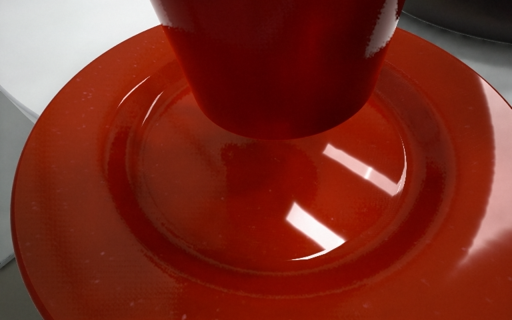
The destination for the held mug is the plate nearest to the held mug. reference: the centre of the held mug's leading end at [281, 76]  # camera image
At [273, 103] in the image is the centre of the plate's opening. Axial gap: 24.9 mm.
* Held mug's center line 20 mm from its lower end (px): [278, 33]
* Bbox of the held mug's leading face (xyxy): [197, 31, 372, 142]
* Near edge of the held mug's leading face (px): [278, 143]
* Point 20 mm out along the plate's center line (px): [274, 72]
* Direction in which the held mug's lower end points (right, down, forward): [0.13, 0.58, 0.80]
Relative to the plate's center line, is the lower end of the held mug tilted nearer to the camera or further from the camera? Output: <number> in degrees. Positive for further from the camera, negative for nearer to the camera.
2
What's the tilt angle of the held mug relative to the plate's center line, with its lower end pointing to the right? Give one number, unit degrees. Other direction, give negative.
6
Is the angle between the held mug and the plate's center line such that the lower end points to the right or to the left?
Right
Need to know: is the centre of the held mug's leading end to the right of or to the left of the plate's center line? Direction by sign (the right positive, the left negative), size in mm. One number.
3.3
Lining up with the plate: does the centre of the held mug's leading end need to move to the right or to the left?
Left
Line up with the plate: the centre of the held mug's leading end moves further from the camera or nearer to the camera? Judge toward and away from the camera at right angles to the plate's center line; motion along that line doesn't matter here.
Further
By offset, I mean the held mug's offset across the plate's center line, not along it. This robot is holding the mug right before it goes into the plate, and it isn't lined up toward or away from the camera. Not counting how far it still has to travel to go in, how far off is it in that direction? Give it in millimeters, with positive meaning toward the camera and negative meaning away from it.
+10.7 mm
